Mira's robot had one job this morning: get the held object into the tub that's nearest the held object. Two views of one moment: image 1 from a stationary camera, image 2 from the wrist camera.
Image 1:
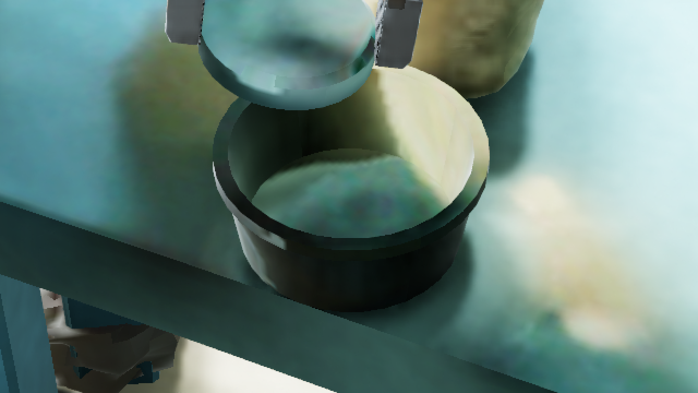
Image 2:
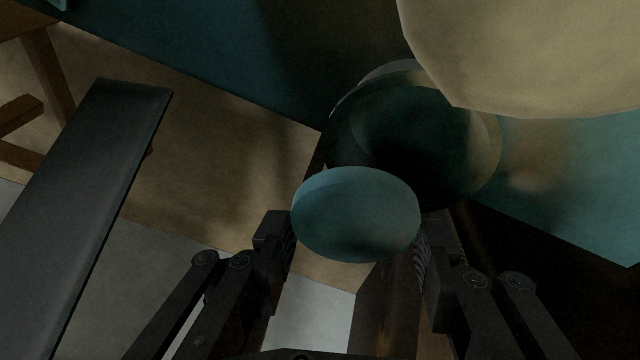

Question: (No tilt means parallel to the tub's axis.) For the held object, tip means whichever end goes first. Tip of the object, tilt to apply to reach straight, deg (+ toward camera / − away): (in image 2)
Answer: -2°
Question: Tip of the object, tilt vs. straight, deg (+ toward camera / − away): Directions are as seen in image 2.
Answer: 2°
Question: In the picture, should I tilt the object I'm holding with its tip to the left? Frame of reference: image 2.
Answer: No
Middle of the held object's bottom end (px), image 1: (285,52)
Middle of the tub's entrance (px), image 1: (350,148)
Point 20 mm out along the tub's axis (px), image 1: (350,91)
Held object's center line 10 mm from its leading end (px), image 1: (289,22)
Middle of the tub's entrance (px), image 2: (404,156)
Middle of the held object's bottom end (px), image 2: (354,207)
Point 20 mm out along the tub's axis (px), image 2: (402,189)
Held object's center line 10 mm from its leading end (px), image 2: (353,230)
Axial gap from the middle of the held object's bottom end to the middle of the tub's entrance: 32.6 mm
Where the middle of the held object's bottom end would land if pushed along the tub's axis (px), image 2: (366,152)
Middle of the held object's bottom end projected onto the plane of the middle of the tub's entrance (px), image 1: (288,146)
